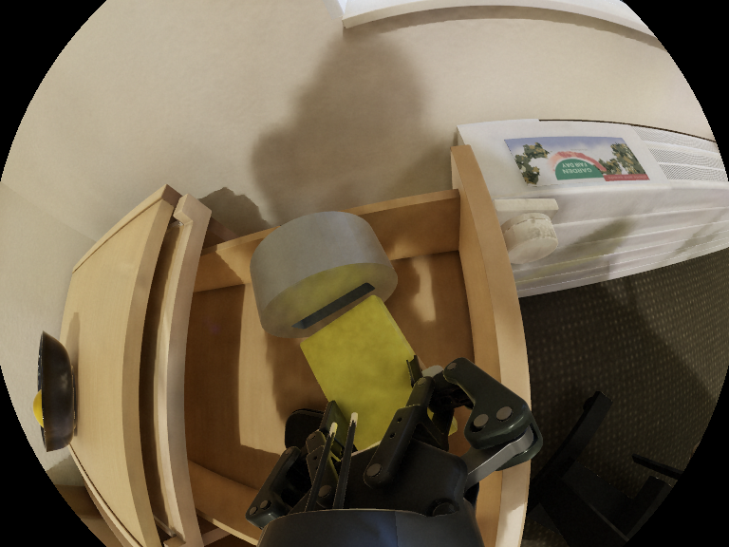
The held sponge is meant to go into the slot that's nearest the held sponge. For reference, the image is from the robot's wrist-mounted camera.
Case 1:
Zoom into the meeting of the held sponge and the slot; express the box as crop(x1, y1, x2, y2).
crop(230, 210, 440, 420)
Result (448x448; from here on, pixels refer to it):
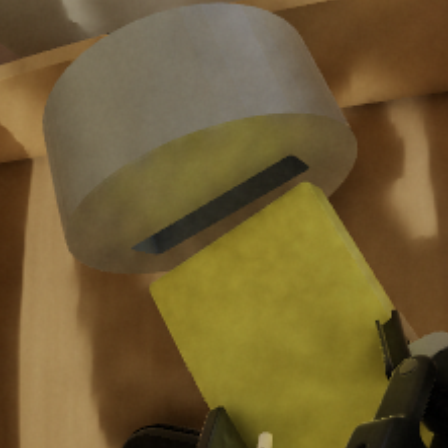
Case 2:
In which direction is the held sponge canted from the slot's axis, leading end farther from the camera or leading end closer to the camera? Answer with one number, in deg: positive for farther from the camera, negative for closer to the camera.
-5
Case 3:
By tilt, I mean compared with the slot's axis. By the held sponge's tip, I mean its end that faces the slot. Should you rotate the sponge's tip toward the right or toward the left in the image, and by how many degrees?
Toward the right, 7°
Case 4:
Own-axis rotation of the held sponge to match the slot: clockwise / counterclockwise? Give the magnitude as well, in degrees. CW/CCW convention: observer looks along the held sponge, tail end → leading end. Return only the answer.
1° counterclockwise
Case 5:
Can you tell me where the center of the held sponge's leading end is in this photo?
(230, 236)
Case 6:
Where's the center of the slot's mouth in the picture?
(217, 209)
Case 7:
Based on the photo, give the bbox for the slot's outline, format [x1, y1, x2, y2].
[128, 153, 311, 255]
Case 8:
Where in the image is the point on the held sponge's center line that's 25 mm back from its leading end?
(264, 297)
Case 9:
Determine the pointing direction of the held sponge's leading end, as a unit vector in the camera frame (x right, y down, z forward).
[-0.50, -0.79, 0.35]
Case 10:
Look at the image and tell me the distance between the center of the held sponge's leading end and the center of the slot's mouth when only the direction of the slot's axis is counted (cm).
1.15
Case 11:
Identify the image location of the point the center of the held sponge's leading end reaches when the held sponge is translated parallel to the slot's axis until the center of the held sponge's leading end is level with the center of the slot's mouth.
(220, 208)
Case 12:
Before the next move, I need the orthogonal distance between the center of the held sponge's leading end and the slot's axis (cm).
0.09
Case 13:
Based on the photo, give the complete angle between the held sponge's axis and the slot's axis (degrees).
9
